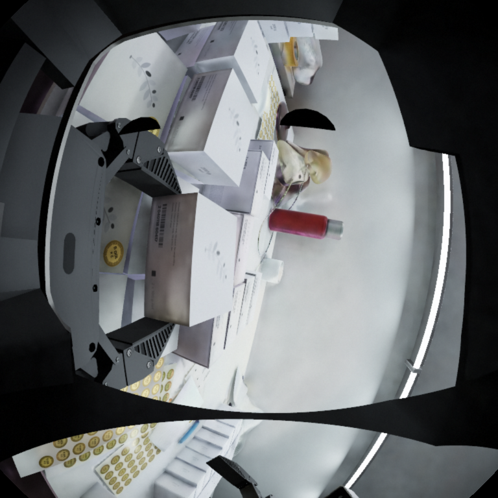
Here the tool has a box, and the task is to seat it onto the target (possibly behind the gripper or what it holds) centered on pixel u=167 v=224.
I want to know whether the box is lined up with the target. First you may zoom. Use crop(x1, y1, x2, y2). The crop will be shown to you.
crop(30, 80, 320, 370)
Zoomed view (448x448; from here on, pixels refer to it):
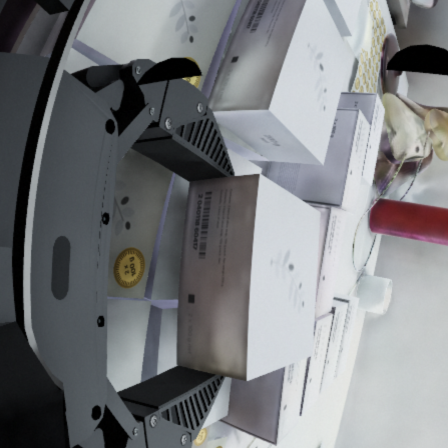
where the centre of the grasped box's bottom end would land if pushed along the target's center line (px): (207,272)
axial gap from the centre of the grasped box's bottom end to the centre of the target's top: 16 mm
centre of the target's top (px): (213,223)
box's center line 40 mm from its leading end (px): (279,280)
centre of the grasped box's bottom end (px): (225,277)
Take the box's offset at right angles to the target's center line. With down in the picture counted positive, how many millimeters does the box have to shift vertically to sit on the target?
-33 mm
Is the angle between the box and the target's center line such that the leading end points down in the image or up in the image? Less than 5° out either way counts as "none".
down
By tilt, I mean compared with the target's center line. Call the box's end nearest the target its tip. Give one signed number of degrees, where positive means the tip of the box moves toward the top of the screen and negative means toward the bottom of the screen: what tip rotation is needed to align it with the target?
9
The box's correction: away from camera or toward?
Toward the camera.
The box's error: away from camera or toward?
Away from the camera.
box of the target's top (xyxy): [150, 124, 262, 300]
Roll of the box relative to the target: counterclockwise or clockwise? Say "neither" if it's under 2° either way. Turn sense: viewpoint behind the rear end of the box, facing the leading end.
neither
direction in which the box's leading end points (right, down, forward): [-0.95, -0.02, 0.30]
